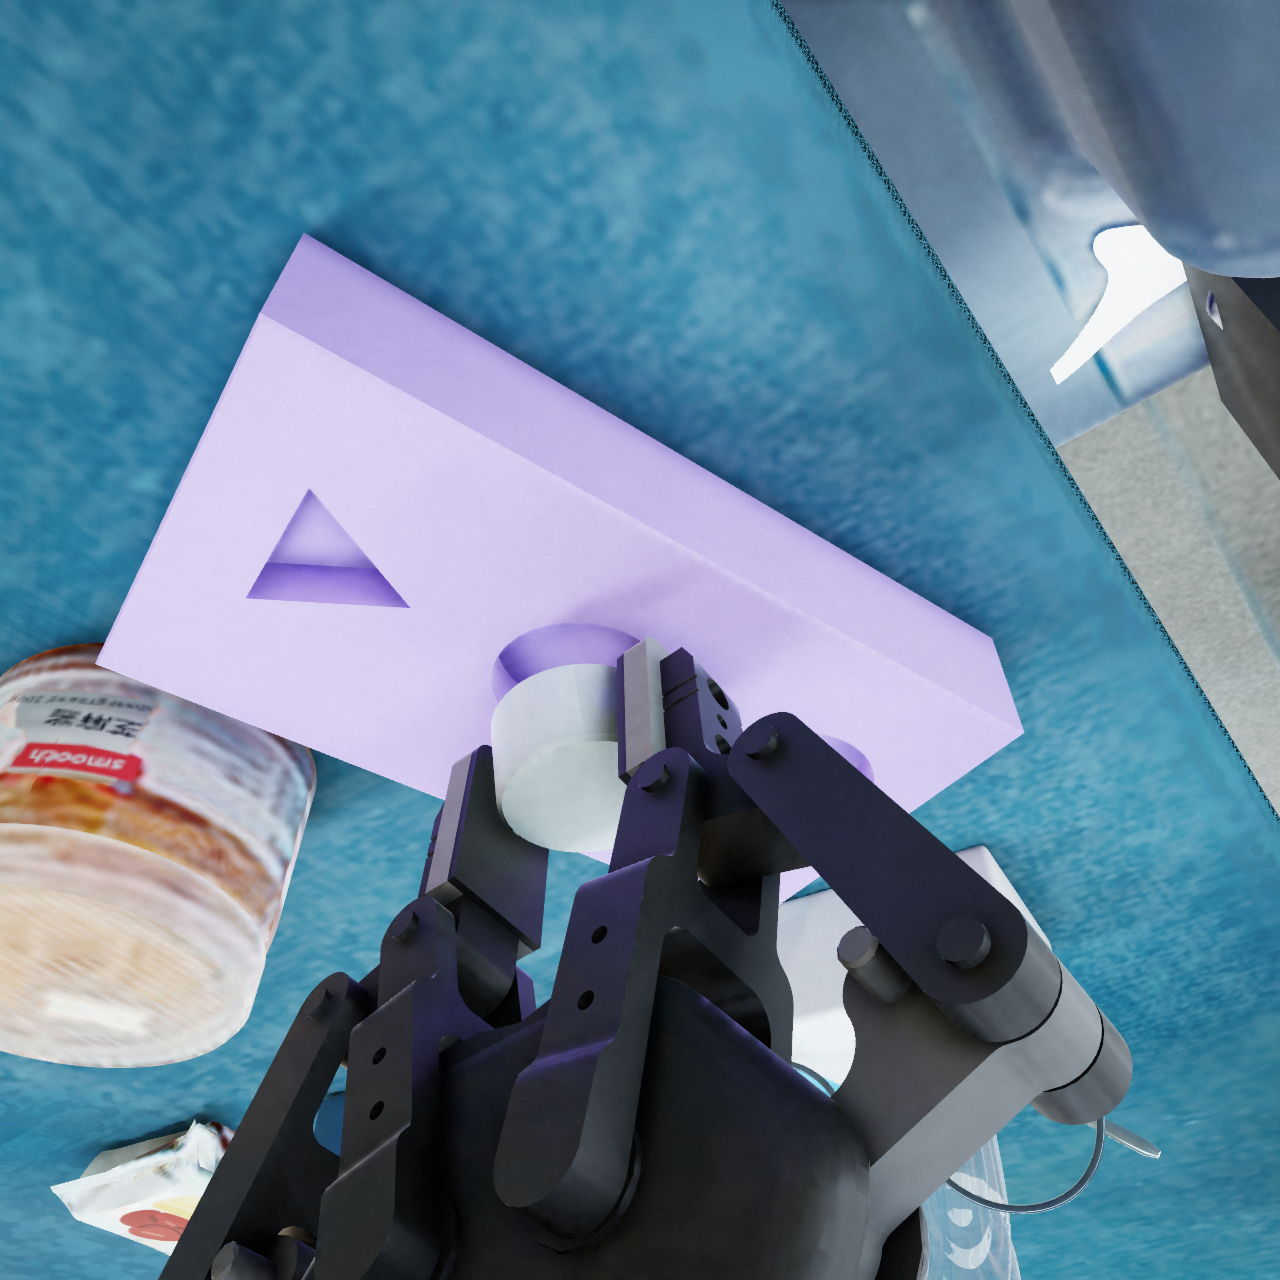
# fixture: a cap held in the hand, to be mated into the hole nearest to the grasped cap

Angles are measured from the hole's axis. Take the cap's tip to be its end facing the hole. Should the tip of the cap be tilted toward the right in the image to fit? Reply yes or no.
yes
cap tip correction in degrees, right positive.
8.6
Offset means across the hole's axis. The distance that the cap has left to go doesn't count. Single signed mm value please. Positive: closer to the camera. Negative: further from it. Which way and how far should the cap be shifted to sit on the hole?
-4
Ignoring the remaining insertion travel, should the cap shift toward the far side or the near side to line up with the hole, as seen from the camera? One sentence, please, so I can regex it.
It should shift toward the far side.
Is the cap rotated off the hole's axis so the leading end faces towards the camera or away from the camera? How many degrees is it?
away, 1.1°
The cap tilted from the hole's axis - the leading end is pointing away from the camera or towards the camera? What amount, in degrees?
away, 1.1°
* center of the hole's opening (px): [581, 687]
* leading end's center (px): [580, 725]
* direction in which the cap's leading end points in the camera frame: [-0.15, -0.68, 0.72]
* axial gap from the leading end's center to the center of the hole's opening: 14 mm
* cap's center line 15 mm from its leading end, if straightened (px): [576, 787]
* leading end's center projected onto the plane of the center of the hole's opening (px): [583, 673]
